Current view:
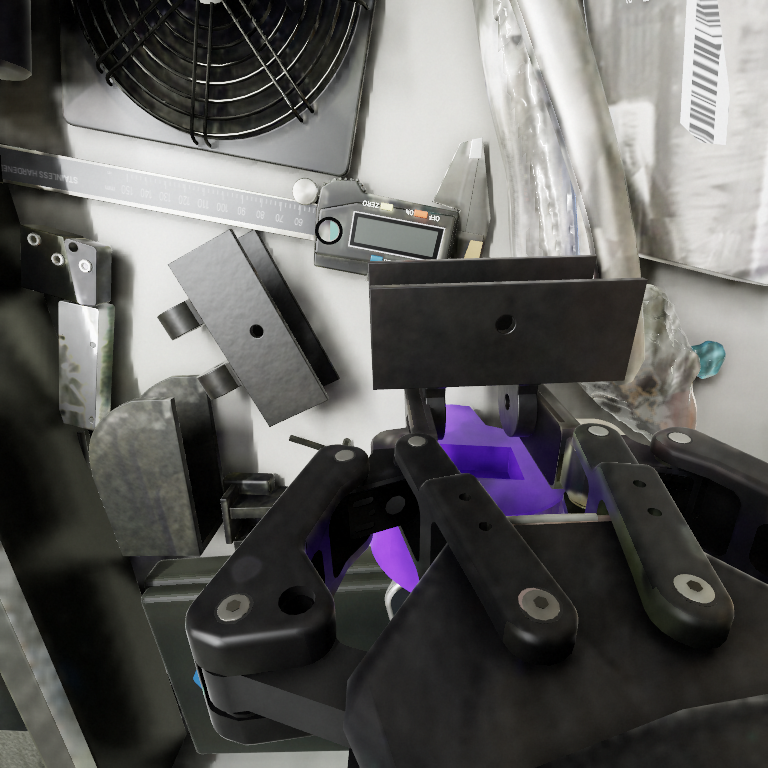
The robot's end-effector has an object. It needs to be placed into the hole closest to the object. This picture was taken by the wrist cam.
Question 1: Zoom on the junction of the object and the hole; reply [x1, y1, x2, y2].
[250, 180, 610, 540]
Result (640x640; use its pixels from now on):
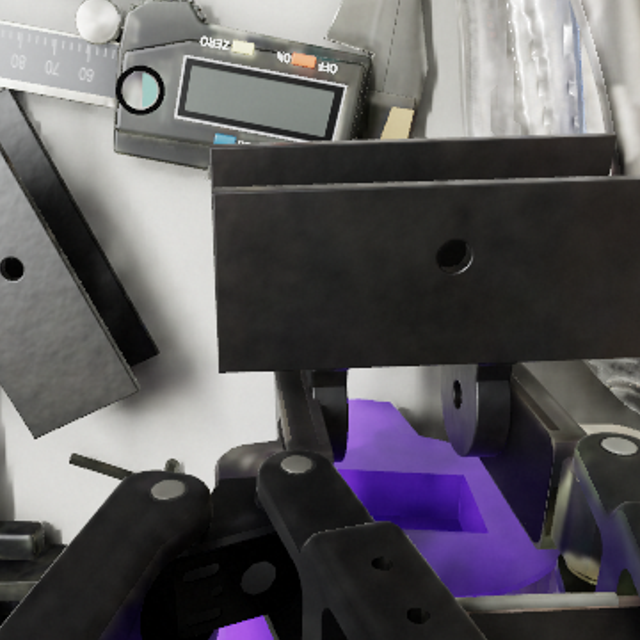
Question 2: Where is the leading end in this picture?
(394, 449)
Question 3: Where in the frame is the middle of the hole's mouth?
(387, 497)
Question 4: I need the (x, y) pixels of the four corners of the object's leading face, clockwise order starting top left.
(301, 437), (474, 430), (492, 462), (308, 469)
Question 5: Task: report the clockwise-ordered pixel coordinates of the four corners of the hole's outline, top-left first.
(299, 467), (464, 475), (489, 533), (300, 523)
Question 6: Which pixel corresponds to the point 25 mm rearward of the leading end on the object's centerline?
(403, 336)
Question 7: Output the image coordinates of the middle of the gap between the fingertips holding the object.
(393, 396)
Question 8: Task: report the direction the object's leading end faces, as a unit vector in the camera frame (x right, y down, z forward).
[0.02, 0.89, 0.45]
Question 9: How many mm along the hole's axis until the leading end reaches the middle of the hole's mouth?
15 mm
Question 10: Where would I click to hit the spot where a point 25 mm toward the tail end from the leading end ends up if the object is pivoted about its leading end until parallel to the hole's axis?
(405, 329)
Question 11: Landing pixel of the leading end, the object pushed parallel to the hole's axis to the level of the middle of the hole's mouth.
(387, 517)
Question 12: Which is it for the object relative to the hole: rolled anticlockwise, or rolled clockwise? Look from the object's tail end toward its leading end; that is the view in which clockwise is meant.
Anticlockwise
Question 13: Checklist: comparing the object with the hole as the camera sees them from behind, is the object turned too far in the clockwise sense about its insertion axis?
No
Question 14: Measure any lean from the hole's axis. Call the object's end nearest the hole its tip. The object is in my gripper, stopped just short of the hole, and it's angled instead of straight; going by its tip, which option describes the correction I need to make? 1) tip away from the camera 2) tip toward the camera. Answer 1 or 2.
2
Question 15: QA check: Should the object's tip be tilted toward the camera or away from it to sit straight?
The tip should be tilted 8.0° toward the camera.
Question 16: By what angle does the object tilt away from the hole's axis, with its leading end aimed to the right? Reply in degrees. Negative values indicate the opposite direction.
0.8
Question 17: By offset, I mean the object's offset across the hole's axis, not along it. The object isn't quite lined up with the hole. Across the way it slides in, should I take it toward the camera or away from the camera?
away
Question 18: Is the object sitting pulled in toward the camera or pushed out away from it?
Pulled in toward the camera, 8 mm.
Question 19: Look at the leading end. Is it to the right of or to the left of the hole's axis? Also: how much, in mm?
0 mm
